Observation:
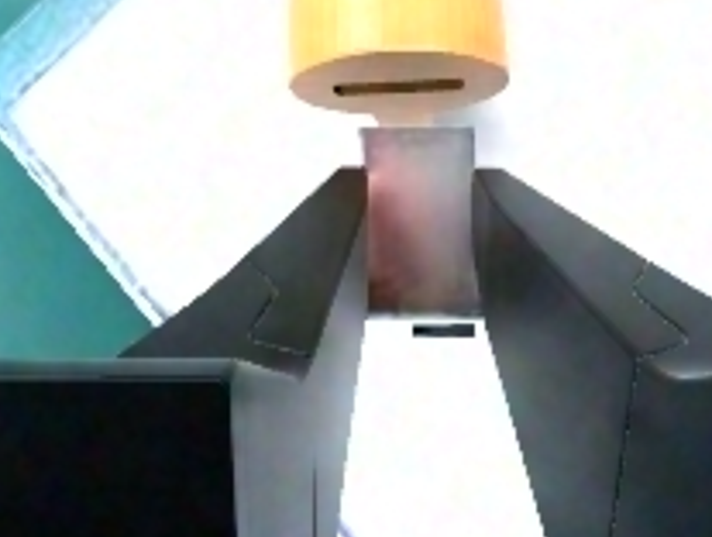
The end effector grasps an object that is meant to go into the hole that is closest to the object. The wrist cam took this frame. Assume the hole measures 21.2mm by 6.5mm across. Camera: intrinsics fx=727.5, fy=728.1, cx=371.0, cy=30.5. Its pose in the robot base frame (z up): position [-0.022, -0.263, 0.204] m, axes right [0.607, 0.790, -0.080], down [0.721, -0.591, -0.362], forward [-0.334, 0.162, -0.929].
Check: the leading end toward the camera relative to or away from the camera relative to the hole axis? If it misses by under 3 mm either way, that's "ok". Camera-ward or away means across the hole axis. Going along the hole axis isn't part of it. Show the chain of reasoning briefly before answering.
Leading end at [415, 127], hole at [398, 87]
Gap along the axis ≈ 6.7 mm
Pushed straight in, it lands at [413, 86]
Its miss has a component of 0.1 px toward the camera
Scale that way ≈ 1.8 px/mm
Offset = 0.1 / 1.8 = 0.1 mm
Final answer: ok
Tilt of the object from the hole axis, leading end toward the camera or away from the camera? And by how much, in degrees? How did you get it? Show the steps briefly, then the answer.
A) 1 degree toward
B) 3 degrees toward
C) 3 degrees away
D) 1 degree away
If it were straight, the object would be seen about 76° from end-on
It's seen about 73° from end-on
Its rear end leans 76 - 73 = 3° toward the camera, so its leading end points away from the camera
Final answer: C
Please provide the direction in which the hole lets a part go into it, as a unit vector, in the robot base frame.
[-0.81, 0.59, 0.00]
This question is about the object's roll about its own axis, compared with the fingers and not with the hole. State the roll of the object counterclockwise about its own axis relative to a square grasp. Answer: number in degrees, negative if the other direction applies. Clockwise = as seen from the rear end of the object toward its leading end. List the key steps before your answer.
Across its leading end, its midline runs from [357, 127] to [473, 127]
Square in the fingers, that would run from [357, 127] to [472, 127]
So it's rolled about 2° counterclockwise
Final answer: 2
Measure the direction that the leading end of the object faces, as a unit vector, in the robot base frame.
[-0.79, 0.61, -0.05]
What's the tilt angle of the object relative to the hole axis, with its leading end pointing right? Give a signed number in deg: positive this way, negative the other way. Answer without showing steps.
1
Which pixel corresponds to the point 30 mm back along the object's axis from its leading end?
[420, 332]
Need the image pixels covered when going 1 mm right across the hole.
6.2
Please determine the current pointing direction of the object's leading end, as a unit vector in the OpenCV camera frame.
[0.00, -0.91, 0.41]
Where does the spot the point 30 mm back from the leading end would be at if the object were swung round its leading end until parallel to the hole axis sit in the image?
[424, 332]
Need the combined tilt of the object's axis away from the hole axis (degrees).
3 degrees
